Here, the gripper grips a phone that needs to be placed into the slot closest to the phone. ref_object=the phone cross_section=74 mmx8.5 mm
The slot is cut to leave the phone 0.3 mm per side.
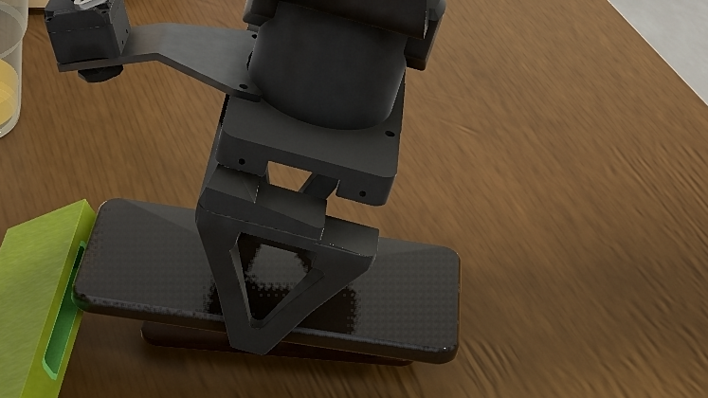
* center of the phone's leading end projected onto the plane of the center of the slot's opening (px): (82, 251)
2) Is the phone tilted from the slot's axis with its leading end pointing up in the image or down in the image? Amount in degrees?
up, 29 deg
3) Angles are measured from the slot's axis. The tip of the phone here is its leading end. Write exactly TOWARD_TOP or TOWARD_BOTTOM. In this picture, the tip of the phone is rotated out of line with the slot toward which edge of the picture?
TOWARD_TOP
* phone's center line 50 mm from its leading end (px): (205, 268)
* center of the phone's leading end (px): (85, 250)
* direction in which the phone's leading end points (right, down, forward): [-0.99, -0.15, -0.01]
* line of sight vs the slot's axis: 63 deg
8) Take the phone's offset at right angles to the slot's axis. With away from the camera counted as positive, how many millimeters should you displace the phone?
-29 mm
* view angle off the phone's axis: 82 deg
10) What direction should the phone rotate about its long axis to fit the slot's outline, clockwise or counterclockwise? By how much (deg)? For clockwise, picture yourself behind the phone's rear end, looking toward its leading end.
counterclockwise, 2 deg
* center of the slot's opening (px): (68, 307)
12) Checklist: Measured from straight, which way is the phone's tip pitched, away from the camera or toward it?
The tip is pitched 18° toward the camera.
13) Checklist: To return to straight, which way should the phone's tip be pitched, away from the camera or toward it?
The tip should be pitched 18° away from the camera.
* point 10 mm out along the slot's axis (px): (90, 299)
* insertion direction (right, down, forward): [-0.89, 0.32, 0.32]
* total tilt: 34 deg
